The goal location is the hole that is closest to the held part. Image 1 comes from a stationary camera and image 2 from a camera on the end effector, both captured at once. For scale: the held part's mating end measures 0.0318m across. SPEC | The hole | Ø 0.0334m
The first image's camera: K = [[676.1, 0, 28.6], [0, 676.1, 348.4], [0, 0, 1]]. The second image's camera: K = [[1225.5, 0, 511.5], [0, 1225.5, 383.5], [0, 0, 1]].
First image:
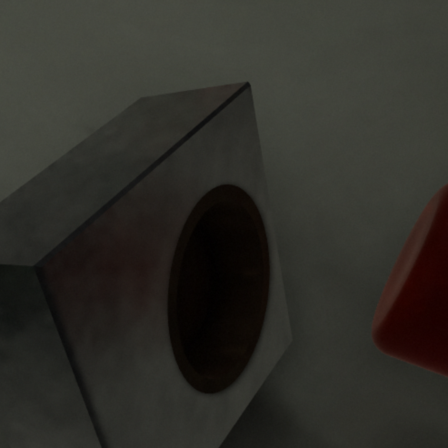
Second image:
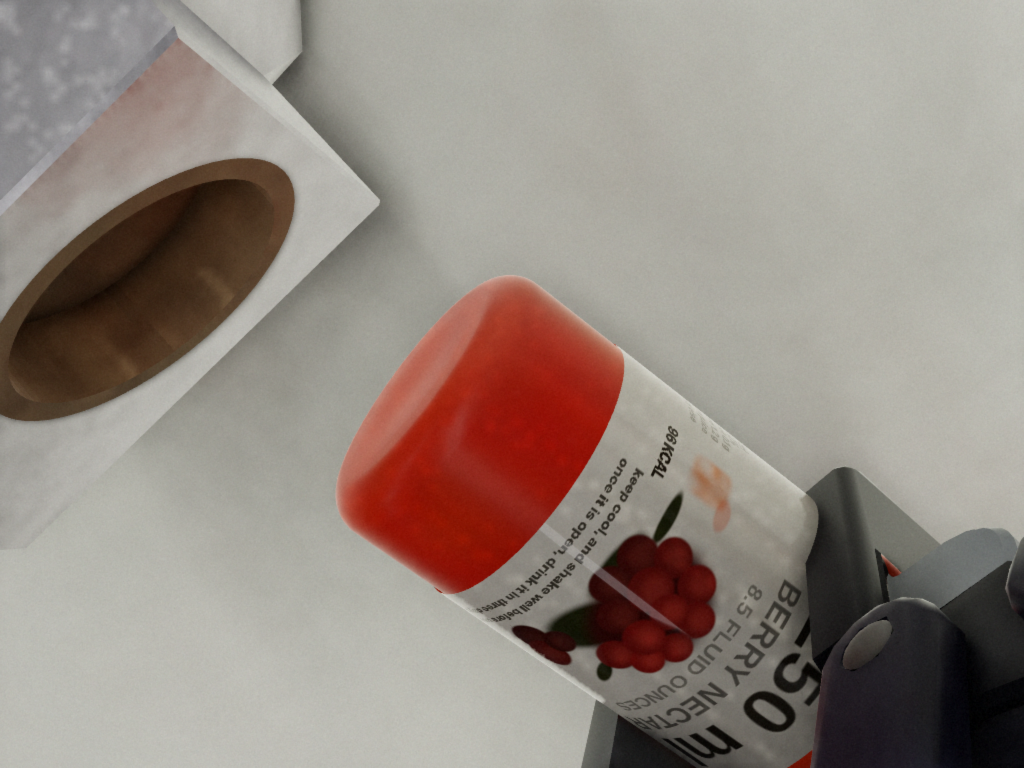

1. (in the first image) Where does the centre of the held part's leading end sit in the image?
(403,262)
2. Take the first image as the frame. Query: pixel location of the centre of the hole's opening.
(223,291)
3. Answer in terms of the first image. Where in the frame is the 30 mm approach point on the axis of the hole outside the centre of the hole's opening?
(398,303)
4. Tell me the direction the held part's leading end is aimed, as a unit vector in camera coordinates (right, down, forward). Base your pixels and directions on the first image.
[-0.87, -0.38, 0.31]
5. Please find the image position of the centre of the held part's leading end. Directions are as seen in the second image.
(412,383)
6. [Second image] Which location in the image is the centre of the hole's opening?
(149,295)
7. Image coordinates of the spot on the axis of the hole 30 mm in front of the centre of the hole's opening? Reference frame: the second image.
(329,502)
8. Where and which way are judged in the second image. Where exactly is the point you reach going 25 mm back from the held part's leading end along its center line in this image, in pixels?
(596,517)
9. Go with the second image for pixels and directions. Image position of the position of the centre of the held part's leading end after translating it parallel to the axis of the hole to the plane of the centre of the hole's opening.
(250,203)
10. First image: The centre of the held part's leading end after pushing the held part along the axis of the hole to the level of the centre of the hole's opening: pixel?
(257,257)
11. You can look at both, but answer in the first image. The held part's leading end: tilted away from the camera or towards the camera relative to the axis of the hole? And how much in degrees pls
22° towards
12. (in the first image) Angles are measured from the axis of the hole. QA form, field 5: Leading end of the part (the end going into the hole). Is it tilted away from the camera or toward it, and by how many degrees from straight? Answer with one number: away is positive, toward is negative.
-22°
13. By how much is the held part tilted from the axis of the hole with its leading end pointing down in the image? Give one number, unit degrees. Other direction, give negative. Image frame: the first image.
-17
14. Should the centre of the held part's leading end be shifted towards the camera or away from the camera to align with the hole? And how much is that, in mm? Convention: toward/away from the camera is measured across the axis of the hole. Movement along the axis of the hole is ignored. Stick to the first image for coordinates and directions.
12.8 mm towards
